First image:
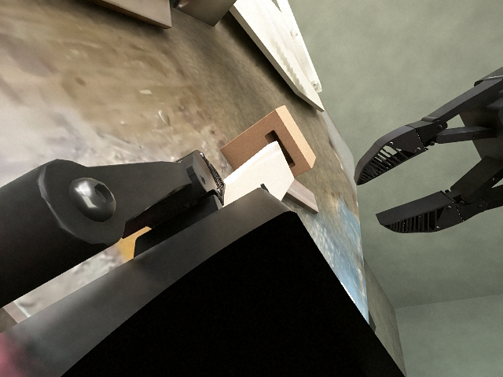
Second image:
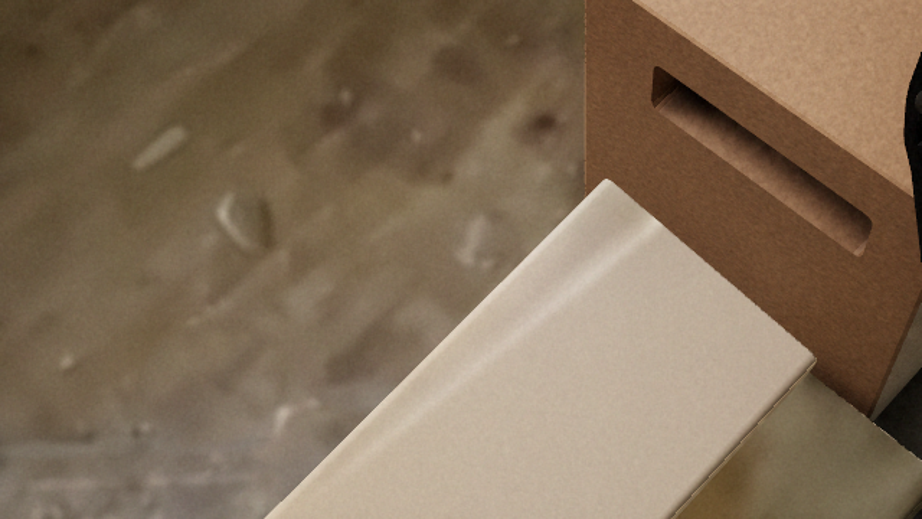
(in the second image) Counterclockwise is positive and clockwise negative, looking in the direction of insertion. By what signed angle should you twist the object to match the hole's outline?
+8°

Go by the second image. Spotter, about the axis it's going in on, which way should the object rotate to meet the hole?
Counterclockwise

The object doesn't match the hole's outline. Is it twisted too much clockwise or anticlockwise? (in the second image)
clockwise

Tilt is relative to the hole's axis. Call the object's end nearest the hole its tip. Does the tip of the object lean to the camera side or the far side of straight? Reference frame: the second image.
It leans to the camera side, by 4°.

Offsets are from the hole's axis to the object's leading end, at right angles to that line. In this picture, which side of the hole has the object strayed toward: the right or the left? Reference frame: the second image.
It has strayed toward the right.

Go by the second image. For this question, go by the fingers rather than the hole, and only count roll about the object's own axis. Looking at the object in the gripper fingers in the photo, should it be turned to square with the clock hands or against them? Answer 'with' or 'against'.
against

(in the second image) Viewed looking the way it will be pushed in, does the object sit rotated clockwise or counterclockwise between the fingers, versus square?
clockwise

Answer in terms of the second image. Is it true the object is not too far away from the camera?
Yes

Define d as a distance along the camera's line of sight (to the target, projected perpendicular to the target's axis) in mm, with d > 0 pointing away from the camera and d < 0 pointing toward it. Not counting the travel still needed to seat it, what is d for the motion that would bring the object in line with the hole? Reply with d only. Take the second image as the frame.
6

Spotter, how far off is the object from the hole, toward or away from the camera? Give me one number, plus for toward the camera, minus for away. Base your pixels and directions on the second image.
+6 mm
